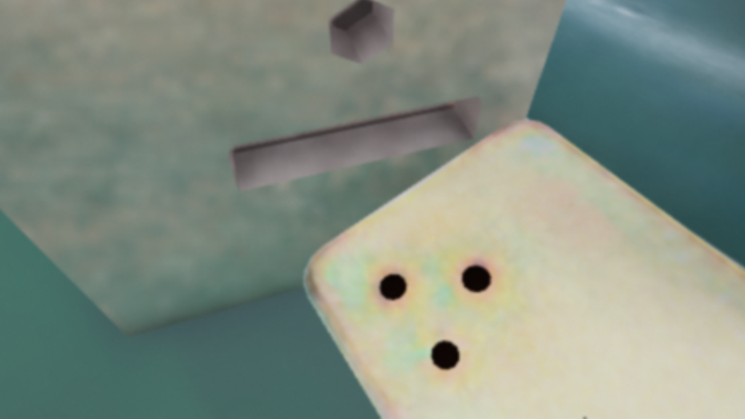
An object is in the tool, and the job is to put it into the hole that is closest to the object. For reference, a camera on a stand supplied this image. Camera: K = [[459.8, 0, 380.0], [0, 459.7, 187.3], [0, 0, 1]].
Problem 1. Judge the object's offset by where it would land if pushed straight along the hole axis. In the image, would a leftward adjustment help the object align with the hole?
Yes

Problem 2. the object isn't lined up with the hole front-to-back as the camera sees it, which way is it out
forward, toward the camera

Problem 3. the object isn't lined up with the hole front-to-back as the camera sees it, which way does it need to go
back, away from the camera

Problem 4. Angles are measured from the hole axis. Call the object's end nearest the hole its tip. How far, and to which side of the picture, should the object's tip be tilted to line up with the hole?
15° to the right

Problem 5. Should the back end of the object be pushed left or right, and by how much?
Left, 15°

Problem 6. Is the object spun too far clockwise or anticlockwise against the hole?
anticlockwise

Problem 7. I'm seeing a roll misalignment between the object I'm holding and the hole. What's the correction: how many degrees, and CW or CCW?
13° CW

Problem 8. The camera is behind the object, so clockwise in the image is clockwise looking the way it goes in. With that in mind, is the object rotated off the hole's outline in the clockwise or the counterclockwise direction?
It's rotated off in the counterclockwise direction.
